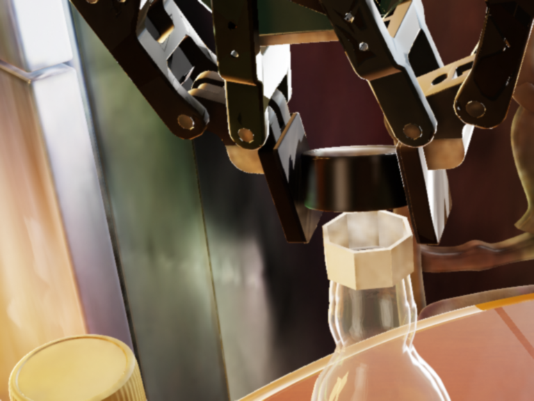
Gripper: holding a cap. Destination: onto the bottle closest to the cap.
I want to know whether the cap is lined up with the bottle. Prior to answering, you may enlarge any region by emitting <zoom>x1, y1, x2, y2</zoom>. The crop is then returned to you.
<zoom>270, 120, 460, 310</zoom>
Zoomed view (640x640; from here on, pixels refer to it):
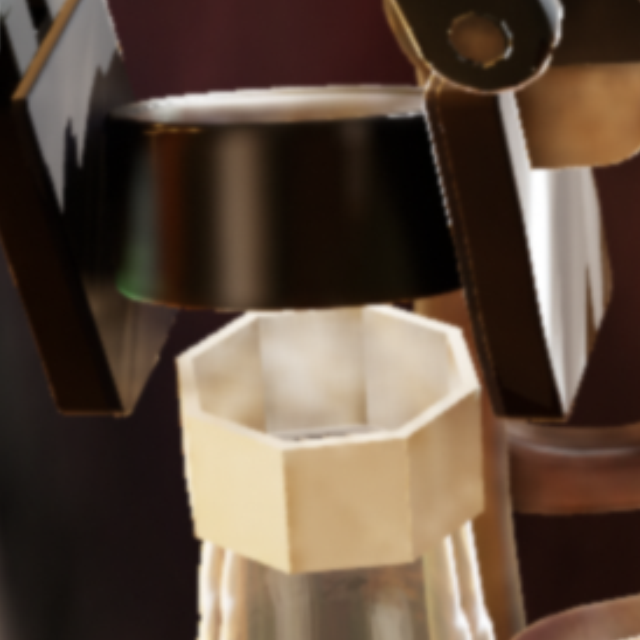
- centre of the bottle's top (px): (325, 370)
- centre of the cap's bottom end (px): (297, 284)
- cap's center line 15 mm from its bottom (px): (290, 125)
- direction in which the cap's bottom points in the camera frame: [0.06, 0.99, 0.15]
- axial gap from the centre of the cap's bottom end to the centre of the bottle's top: 11 mm
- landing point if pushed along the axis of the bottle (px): (304, 383)
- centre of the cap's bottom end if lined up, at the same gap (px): (319, 272)
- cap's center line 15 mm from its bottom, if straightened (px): (289, 139)
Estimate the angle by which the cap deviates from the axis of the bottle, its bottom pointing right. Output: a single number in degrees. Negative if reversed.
-1
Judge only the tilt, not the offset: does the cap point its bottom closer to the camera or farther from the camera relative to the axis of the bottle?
closer
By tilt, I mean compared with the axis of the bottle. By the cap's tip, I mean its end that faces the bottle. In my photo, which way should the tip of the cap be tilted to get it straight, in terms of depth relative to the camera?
Away from the camera
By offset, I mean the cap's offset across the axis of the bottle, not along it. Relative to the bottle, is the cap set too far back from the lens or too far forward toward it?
Too far forward toward the lens, 2 mm.
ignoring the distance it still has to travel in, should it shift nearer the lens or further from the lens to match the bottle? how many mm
further from the lens, 2 mm
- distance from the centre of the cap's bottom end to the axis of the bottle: 3 mm
